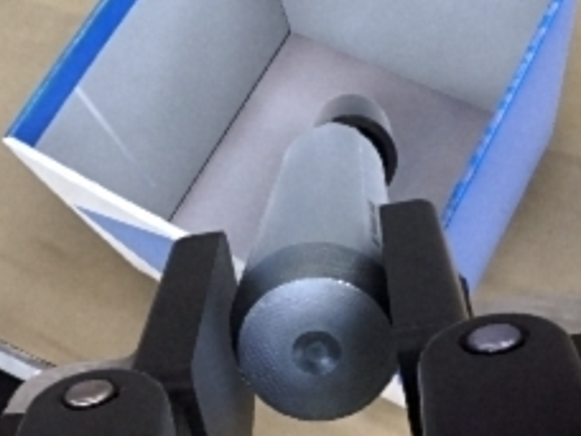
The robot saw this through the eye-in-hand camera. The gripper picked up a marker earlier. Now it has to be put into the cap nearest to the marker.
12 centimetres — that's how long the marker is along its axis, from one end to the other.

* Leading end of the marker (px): x=334, y=156
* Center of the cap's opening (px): x=351, y=161
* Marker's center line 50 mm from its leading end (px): x=329, y=209
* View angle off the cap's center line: 15 degrees
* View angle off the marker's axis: 11 degrees
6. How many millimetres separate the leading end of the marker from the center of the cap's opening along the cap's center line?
Unclear from nearly end-on: about 0 to 11 mm. A side view would help.
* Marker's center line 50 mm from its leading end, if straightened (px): x=331, y=225
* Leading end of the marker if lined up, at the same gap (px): x=351, y=169
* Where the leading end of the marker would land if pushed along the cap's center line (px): x=335, y=147
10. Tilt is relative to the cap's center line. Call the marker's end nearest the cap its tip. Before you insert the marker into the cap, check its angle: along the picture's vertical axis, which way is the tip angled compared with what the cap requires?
Down
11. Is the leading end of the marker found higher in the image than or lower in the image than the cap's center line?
Higher
